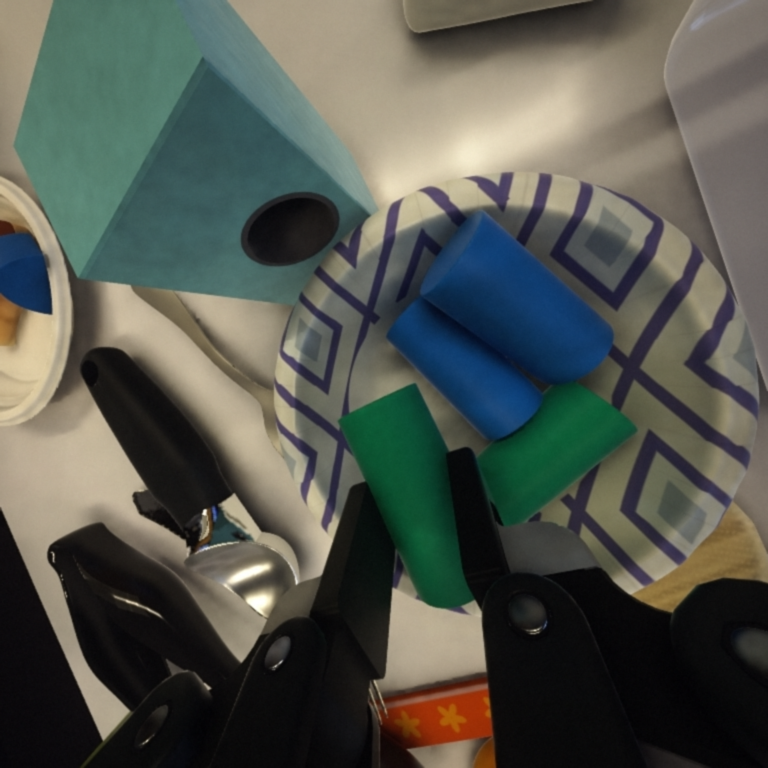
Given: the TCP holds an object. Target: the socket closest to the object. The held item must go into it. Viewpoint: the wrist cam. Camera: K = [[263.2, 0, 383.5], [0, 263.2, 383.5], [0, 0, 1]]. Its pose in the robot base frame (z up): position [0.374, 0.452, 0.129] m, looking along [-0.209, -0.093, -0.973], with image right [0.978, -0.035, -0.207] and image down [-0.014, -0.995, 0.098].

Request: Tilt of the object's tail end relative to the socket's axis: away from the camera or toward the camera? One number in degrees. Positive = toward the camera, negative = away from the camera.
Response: 4
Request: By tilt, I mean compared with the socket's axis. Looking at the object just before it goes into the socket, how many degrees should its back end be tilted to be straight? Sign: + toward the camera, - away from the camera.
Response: -4°
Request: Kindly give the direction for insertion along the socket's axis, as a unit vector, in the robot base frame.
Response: [-0.42, 0.91, 0.00]
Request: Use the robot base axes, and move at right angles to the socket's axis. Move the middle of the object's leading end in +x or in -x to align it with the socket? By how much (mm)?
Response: 0.4 mm -x
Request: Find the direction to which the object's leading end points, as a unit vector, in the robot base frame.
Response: [-0.42, 0.90, -0.07]
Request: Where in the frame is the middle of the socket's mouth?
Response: (293, 234)
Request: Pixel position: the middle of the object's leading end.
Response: (376, 401)
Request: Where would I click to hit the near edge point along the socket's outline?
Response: (277, 203)
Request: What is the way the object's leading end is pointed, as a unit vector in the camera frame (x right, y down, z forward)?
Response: [-0.43, -0.90, 0.07]
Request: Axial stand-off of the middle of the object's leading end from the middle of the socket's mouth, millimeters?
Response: 61.1 mm
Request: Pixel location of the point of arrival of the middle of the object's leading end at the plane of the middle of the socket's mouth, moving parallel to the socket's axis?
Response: (295, 234)
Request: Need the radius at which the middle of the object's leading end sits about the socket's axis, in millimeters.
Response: 0.5
